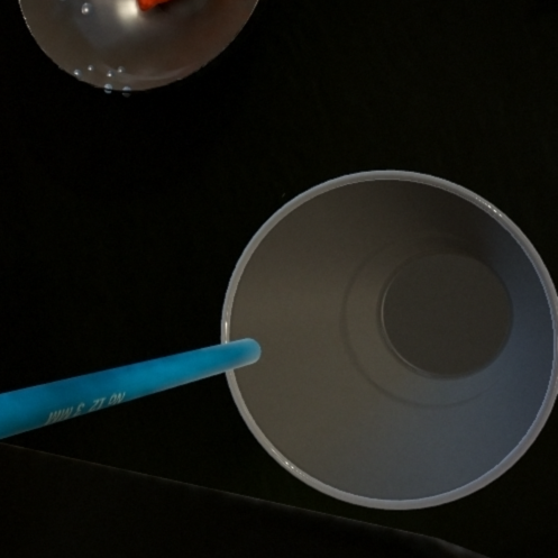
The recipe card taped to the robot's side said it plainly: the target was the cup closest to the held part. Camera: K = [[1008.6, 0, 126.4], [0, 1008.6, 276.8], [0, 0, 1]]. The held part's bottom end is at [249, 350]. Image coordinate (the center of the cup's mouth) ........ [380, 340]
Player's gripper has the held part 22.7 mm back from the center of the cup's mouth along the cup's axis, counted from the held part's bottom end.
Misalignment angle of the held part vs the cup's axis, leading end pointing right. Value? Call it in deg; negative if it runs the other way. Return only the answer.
3

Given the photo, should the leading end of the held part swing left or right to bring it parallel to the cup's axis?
left

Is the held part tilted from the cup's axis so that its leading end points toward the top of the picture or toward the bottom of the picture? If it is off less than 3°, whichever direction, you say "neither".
neither

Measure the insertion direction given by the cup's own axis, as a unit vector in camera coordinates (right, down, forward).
[0.39, -0.01, 0.92]

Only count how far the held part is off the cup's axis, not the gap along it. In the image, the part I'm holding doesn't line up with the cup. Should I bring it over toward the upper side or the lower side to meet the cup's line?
upper

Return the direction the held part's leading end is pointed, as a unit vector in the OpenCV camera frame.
[0.43, -0.02, 0.90]

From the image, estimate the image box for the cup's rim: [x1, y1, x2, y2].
[227, 178, 554, 502]

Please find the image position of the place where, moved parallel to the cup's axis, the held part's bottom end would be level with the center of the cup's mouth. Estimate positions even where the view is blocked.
[270, 344]

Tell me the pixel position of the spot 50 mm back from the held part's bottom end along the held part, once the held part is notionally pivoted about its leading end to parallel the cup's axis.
[190, 367]
